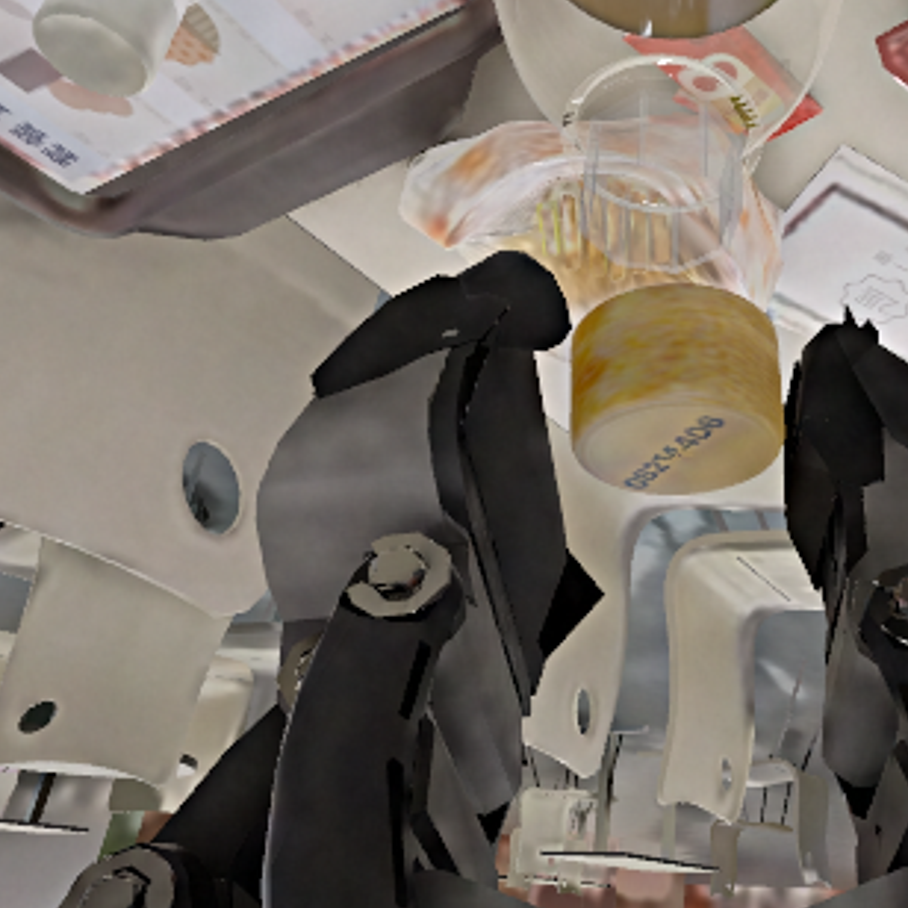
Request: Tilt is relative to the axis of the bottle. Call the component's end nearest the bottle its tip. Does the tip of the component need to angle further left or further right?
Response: Further right

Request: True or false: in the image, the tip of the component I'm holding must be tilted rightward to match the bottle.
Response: True

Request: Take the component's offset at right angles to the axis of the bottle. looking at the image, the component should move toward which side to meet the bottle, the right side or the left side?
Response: the left side

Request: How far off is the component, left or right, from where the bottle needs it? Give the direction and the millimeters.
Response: 3 mm right

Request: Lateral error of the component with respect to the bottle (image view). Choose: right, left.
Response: Right

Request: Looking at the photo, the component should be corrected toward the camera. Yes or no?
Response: Yes

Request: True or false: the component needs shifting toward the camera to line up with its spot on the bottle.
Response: True
